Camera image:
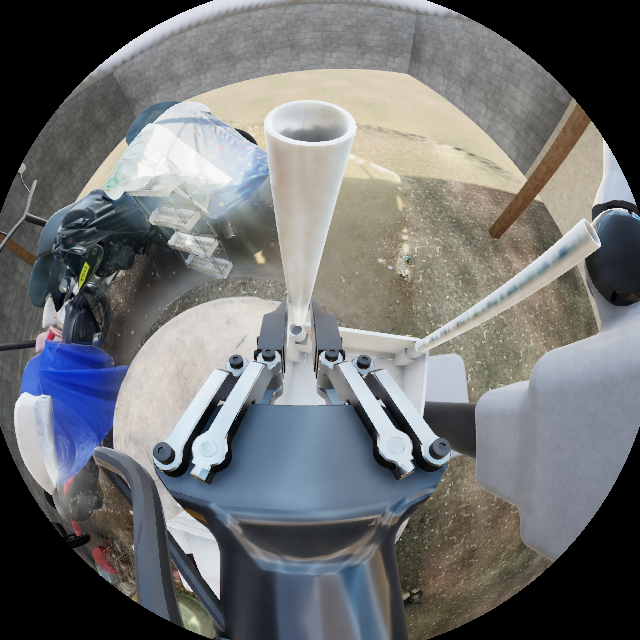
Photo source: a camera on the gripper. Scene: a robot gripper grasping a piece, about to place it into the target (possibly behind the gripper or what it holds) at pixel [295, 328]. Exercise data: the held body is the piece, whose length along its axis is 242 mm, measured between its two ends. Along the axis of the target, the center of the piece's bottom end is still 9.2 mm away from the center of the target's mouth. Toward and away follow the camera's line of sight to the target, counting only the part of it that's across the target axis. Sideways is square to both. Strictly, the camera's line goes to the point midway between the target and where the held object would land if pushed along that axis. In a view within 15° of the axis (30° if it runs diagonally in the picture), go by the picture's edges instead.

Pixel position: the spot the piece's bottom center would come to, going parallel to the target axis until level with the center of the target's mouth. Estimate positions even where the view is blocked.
(299, 322)

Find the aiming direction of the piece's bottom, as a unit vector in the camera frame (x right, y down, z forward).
[-0.09, 0.12, 0.99]

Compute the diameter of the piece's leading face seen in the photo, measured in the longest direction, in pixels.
12

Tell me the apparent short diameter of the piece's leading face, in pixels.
12

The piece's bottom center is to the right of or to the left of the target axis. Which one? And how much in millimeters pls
7 mm right

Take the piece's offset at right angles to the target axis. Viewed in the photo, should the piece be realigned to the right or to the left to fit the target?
Left

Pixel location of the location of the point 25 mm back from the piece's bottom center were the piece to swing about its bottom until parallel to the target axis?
(295, 312)

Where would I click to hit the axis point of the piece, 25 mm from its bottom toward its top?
(298, 316)

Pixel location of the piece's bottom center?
(298, 319)

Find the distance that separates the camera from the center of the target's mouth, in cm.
27.3 cm

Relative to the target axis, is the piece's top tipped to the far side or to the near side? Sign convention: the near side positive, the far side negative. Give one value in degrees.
+12

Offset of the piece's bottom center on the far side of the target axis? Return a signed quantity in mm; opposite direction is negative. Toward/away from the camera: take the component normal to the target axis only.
+5

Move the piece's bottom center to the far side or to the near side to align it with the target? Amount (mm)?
5 mm to the near side
